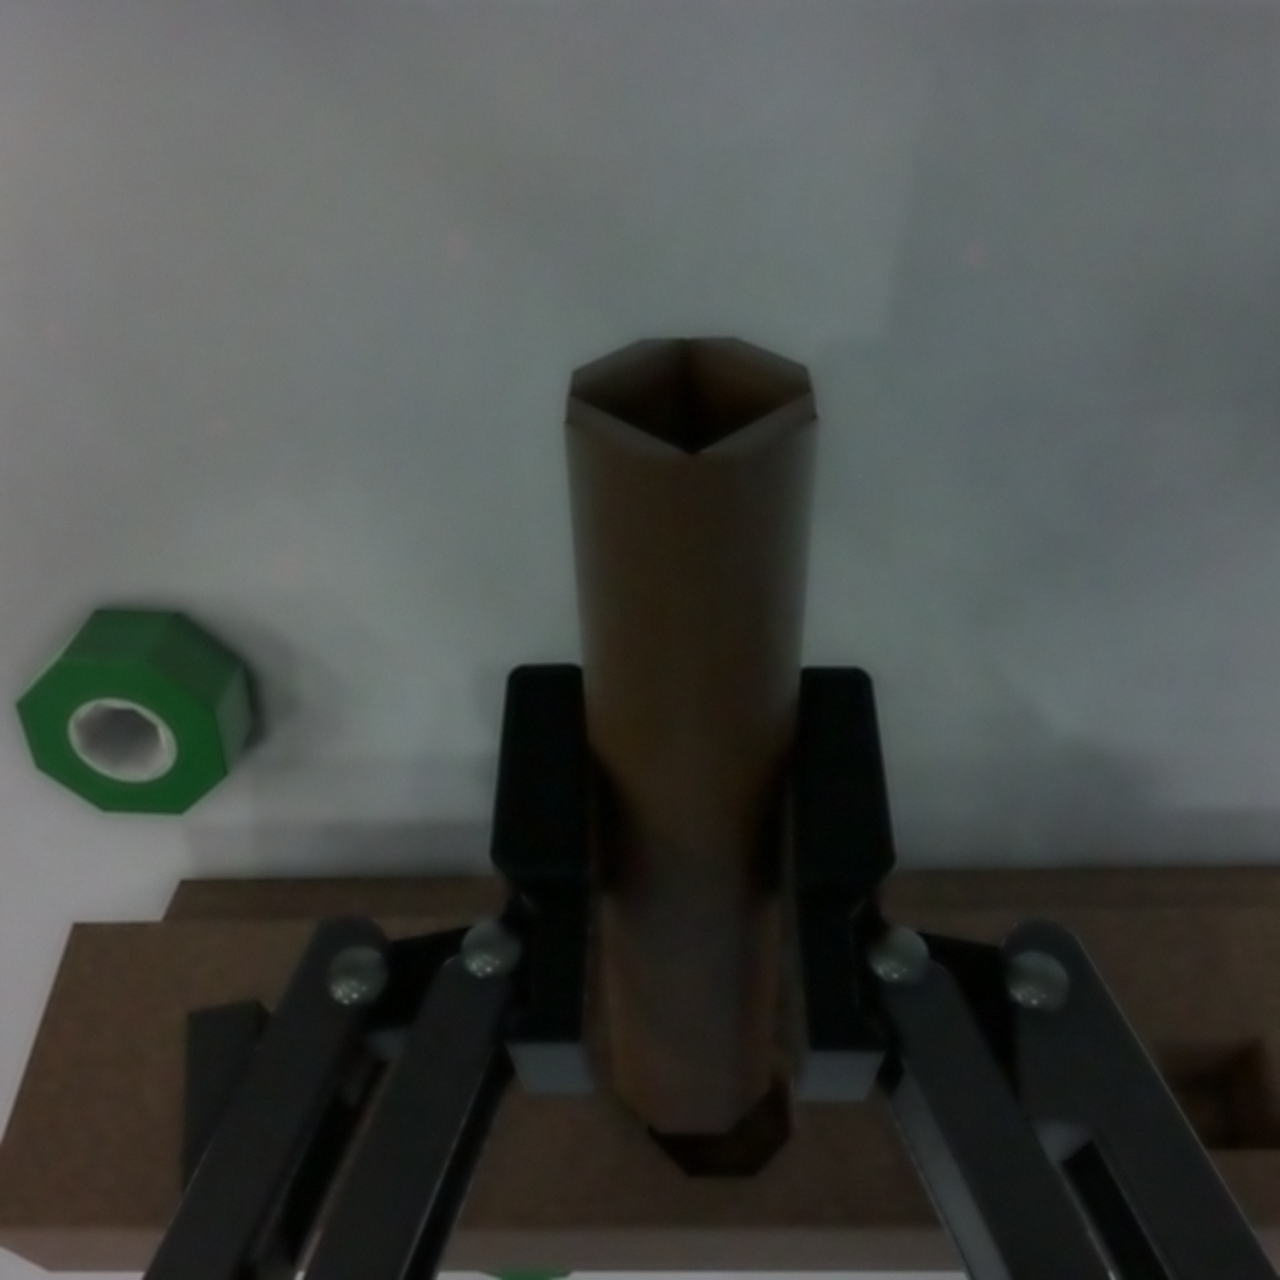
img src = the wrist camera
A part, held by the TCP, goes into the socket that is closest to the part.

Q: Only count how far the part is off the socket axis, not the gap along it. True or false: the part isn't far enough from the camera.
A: False

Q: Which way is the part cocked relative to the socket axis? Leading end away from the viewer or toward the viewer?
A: Toward

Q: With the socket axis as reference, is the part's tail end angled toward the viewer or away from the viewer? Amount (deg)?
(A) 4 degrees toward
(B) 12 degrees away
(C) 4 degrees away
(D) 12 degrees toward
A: B

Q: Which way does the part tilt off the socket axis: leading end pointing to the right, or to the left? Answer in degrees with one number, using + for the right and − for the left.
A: 0

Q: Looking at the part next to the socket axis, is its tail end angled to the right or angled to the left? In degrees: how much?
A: 0 degrees
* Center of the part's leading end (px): (691, 1062)
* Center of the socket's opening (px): (719, 1095)
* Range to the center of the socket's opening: 14.9 cm
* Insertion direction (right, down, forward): [0.04, 0.63, 0.78]
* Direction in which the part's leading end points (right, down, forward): [0.03, 0.77, 0.64]
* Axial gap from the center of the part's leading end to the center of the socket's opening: 5.4 mm
